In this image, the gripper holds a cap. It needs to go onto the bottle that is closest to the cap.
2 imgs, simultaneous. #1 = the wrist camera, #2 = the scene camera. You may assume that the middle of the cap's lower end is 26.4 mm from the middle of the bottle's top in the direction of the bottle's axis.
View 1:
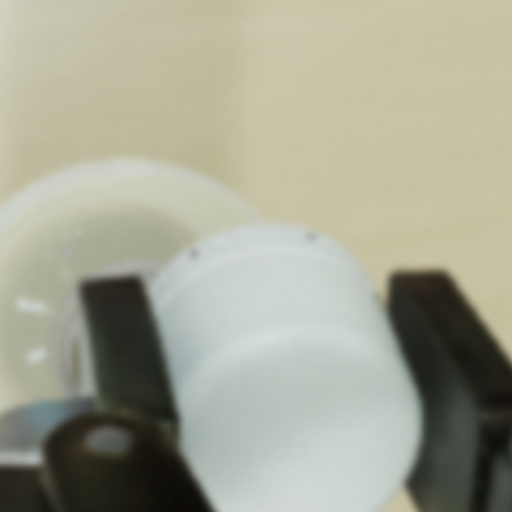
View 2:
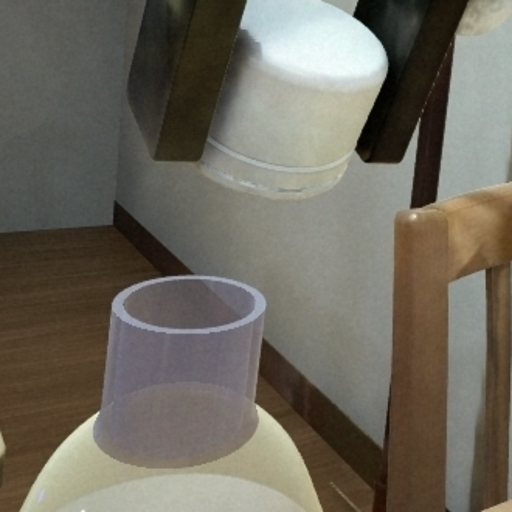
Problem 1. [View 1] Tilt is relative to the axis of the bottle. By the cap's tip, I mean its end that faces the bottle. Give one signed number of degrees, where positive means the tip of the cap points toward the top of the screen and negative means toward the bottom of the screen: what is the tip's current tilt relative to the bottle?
26
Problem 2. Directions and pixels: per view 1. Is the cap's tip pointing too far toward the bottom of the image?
No
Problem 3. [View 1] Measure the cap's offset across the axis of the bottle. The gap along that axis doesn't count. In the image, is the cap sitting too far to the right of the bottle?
Yes
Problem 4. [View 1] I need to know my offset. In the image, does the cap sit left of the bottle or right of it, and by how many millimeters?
Right of it, 11.4 mm
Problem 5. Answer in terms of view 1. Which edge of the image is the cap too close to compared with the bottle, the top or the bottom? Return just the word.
top
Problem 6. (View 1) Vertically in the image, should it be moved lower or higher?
Lower
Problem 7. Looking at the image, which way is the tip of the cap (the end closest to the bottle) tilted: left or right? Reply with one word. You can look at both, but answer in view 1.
left
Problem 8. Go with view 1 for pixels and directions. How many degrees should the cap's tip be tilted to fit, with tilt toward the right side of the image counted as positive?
3°
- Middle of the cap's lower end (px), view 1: x=255, y=338
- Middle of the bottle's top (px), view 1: x=148, y=359
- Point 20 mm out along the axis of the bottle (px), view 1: x=158, y=368
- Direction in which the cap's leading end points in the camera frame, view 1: [-0.07, -0.43, 0.90]
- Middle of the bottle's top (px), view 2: x=191, y=301
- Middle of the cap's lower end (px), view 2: x=260, y=142
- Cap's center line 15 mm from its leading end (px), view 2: x=285, y=72
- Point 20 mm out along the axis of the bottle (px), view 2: x=200, y=185
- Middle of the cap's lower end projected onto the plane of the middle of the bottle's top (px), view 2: x=248, y=285
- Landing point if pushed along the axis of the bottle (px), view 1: x=230, y=330
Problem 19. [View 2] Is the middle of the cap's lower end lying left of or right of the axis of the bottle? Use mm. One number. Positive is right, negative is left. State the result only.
9.4
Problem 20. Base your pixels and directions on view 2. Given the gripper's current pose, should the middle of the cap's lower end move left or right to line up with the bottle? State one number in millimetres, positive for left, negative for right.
9.4
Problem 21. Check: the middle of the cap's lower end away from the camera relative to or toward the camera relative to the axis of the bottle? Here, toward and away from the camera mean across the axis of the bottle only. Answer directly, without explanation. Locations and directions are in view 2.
Away
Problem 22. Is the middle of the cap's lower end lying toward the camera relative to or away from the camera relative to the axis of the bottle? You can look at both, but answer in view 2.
Away
